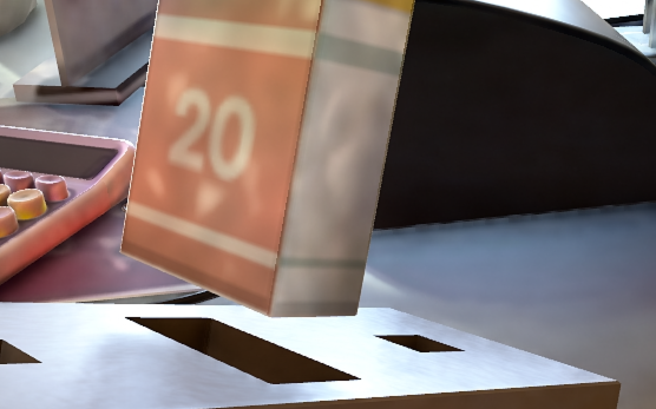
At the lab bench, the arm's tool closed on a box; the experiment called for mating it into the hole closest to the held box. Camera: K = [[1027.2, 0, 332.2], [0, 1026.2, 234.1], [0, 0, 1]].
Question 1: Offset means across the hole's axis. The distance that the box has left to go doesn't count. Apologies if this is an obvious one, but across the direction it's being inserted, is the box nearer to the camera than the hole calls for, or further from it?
nearer
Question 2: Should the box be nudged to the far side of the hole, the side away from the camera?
Yes
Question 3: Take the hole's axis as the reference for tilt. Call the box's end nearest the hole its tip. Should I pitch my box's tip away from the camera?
No.
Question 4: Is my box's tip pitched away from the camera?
Yes.
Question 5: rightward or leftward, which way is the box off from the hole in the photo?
leftward
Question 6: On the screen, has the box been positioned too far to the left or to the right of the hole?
It has been positioned too far to the left.
